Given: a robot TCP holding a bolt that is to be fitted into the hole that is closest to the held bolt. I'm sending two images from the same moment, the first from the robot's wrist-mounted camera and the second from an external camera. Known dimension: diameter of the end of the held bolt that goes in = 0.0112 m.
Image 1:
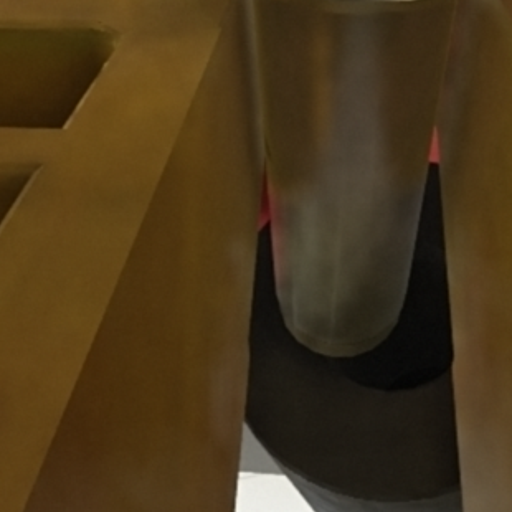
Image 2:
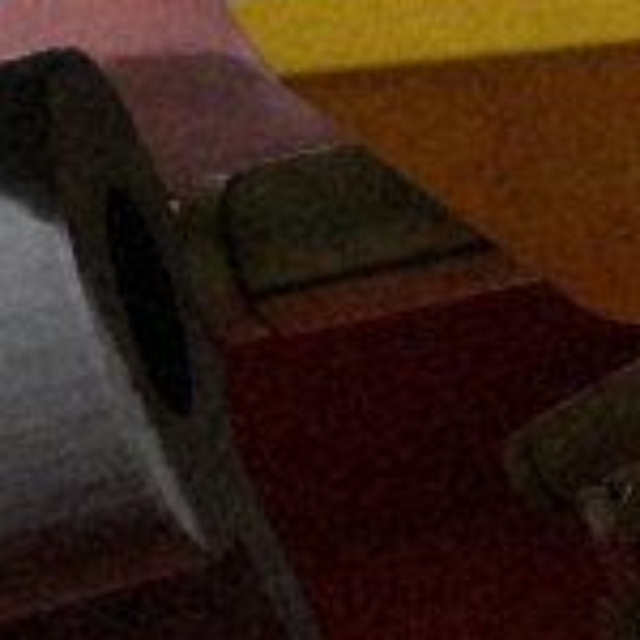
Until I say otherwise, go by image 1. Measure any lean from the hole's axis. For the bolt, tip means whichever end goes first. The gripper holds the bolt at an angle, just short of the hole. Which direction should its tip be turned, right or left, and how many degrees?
Right, 10 degrees
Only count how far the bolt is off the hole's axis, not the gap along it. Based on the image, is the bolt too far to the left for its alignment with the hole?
Yes
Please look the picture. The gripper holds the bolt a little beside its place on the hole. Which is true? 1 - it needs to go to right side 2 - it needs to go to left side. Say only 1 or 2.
1
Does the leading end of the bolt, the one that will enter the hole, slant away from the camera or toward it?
away
